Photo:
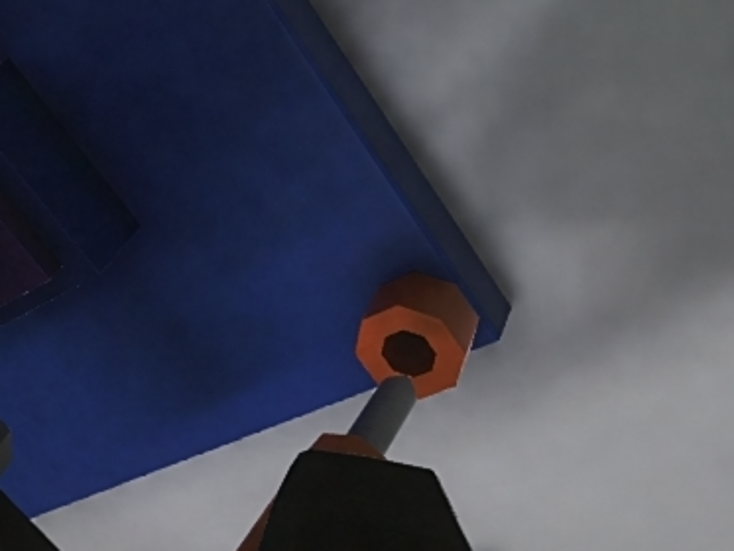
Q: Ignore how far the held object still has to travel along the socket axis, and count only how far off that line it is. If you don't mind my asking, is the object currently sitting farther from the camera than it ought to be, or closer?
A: closer
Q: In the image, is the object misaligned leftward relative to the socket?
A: No
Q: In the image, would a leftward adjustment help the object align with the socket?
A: Yes
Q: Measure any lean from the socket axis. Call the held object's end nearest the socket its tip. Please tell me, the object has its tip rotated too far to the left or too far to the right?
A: Too far to the right.
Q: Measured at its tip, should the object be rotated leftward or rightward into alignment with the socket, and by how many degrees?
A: Leftward, 4.6°
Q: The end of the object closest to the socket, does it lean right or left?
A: It leans right.
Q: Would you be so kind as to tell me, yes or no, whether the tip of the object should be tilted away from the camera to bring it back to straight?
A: No
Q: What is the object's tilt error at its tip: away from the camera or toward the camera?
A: The tip is off by 6.0° away from the camera.
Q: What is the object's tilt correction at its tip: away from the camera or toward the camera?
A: The tip needs 6.0° toward the camera.
